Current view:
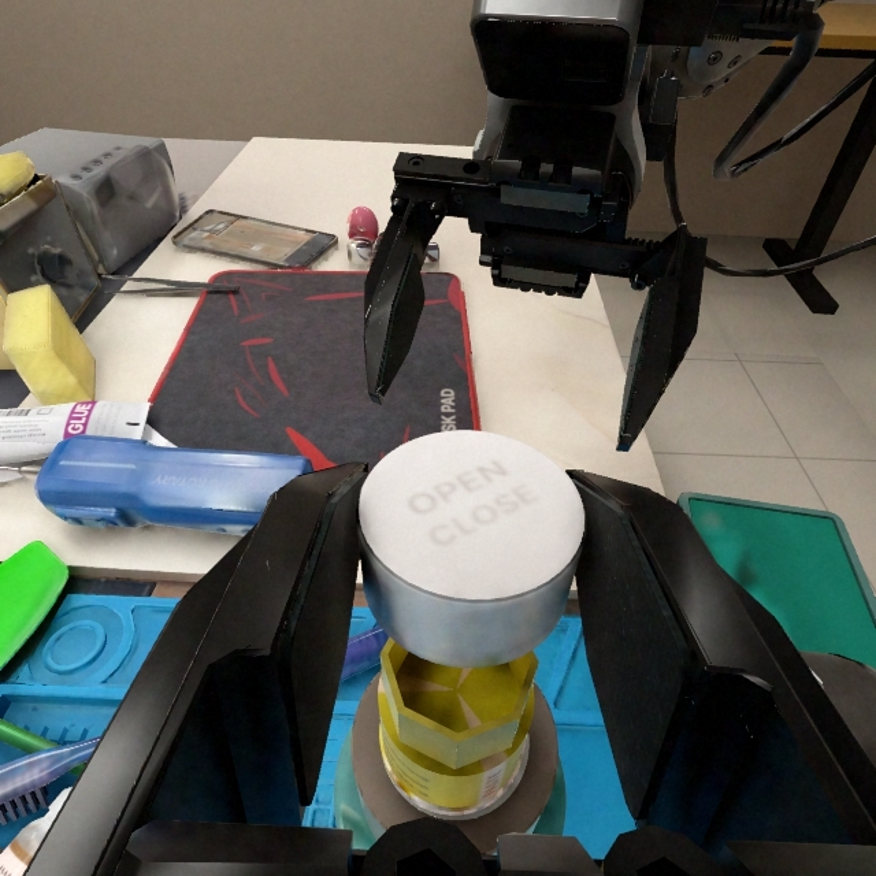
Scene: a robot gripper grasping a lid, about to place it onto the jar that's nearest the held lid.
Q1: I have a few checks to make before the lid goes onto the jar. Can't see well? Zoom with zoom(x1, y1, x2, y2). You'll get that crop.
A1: zoom(230, 370, 660, 800)
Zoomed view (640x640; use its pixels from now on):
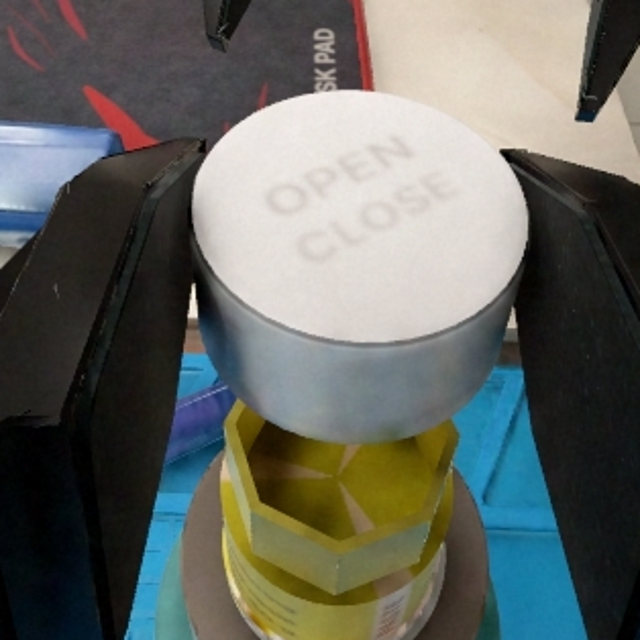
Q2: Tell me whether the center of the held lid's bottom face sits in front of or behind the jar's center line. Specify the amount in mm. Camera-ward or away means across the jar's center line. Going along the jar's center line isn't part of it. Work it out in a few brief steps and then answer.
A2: Bottom at (350, 299), jar at (341, 428)
Gap along the axis ≈ 23.7 mm
Pushed straight on, it lands at (341, 402)
Its miss has a component of 26.5 px away from the viewer
Scale that way ≈ 7.22 px/mm
Offset = 26.5 / 7.22 = 3.7 mm
=> 3.7 mm behind
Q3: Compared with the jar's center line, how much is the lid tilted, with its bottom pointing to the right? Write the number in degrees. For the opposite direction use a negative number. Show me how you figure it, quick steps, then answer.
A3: Bottom at (350, 299)
10 mm back along its center line: (355, 243)
If it were straight, that would be at (355, 245)
The difference has a component of 0.0 px to the left
At about 9.45 px/mm, that's 0.0 / 9.45 = 0.0 mm
Its rear end leans asin(0.0 / 10) = 0° that way
=> 0
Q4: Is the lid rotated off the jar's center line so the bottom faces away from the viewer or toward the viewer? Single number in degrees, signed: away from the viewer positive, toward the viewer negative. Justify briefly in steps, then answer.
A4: If it were straight, the lid would be seen about 34° from end-on
It's seen about 36° from end-on
Its rear end leans 36 - 34 = 2° away from the viewer, so its bottom points toward the viewer
=> -2
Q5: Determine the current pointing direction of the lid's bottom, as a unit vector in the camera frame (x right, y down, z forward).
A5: [-0.02, 0.75, 0.66]
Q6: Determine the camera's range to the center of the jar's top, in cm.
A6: 12.0 cm
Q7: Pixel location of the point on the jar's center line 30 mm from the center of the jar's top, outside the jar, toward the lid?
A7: (354, 295)
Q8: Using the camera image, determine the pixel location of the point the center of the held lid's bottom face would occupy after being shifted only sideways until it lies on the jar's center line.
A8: (350, 328)
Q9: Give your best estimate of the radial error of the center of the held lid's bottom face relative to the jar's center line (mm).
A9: 3.7
